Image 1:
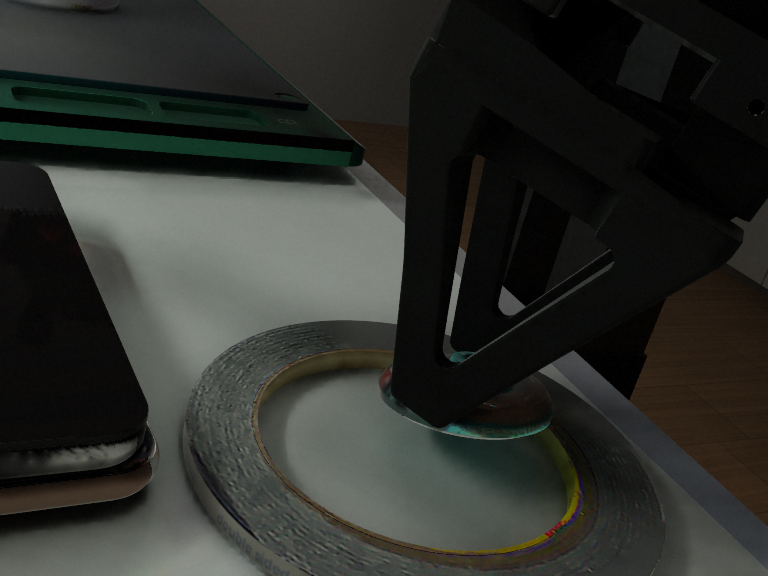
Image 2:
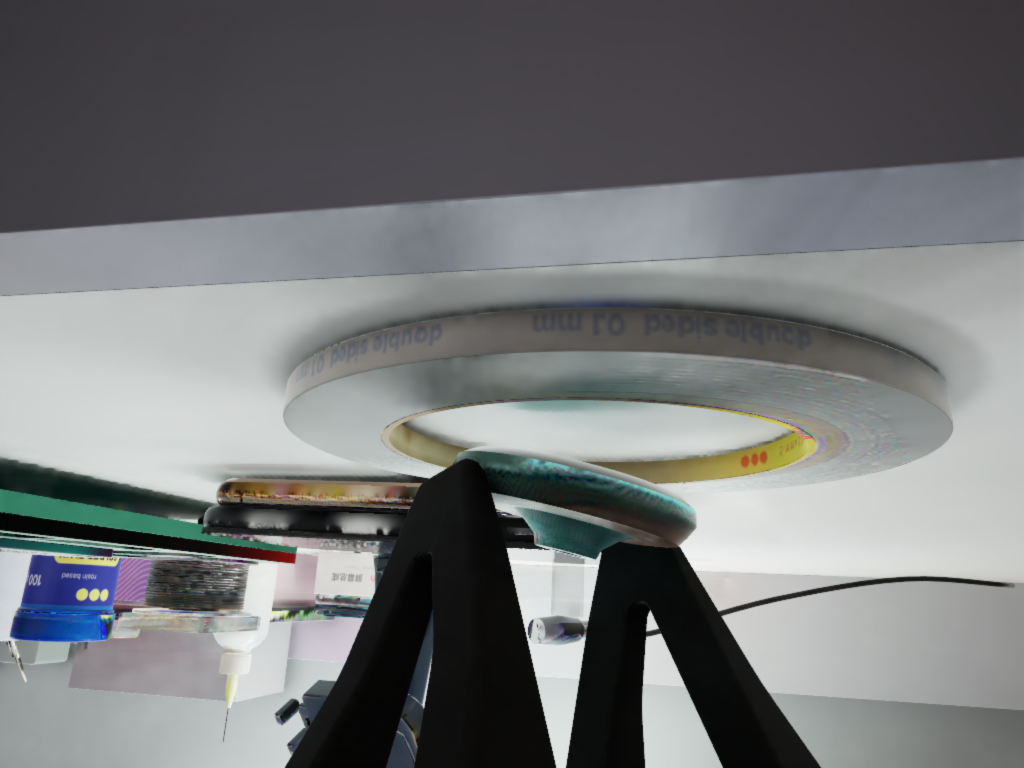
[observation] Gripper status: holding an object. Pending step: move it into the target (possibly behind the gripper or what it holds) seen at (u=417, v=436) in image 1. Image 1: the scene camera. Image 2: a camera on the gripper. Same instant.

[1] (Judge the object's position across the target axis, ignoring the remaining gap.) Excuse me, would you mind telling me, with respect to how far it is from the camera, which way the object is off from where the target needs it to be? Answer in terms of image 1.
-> Too far from the camera
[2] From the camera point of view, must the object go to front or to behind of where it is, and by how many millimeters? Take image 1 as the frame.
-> To front, 8.3 mm
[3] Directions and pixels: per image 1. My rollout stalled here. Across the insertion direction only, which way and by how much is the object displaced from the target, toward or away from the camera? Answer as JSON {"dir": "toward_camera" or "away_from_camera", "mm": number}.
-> {"dir": "away_from_camera", "mm": 8.3}
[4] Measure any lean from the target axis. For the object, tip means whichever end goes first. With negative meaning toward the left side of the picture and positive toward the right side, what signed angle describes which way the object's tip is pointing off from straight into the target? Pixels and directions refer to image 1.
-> +7.2°
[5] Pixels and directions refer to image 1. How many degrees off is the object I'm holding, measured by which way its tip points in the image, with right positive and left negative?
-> 7.2°
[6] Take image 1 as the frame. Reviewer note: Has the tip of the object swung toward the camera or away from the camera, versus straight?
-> The tip has swung 9.7° toward the camera.
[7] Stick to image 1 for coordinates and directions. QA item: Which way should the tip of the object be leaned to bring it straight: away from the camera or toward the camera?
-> The tip should be leaned 9.7° away from the camera.
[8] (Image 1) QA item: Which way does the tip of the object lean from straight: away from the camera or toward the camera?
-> The tip leans 9.7° toward the camera.
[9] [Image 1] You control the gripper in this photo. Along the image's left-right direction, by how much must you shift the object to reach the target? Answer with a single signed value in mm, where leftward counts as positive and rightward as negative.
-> +8.7 mm
